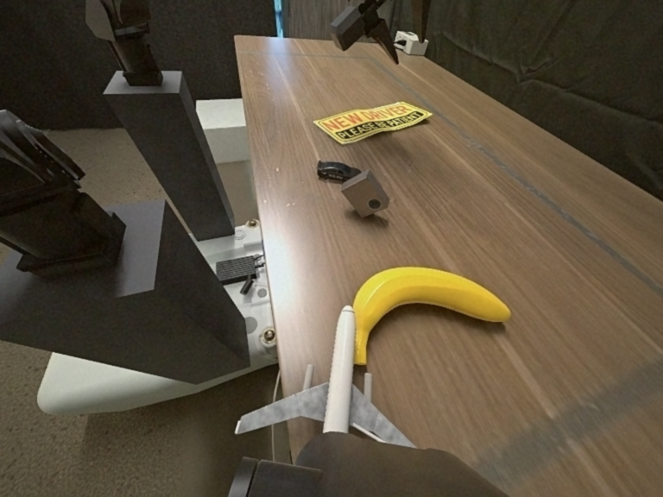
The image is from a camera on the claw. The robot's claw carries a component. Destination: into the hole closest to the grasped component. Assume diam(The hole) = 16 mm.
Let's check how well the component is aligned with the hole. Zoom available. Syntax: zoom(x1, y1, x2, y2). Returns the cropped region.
zoom(180, 90, 470, 380)
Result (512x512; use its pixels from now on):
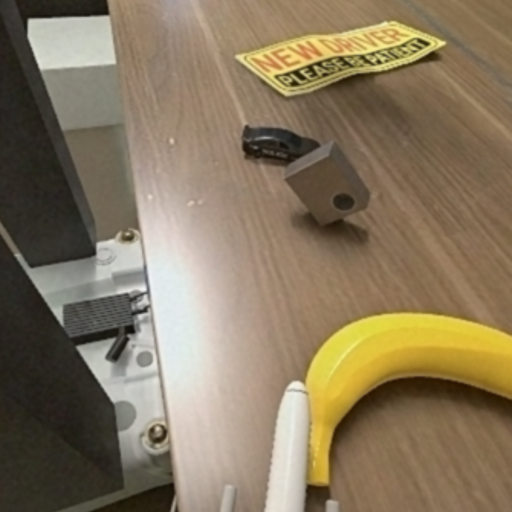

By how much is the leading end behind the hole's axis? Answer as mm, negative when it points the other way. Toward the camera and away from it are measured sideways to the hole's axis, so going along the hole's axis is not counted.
-14

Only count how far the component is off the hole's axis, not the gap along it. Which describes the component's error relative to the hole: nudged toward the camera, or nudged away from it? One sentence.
It's nudged toward the camera.
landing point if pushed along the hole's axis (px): [351, 187]

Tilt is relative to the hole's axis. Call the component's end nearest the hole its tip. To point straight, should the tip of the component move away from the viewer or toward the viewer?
away
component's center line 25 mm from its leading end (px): [292, 435]
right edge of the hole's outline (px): [354, 204]

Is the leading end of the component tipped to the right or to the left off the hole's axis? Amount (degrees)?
10 degrees left
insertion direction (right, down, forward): [0.30, -0.75, 0.59]
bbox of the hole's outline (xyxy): [332, 193, 354, 210]
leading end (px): [297, 381]
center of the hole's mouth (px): [343, 202]
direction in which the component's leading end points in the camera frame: [0.14, -0.82, 0.55]
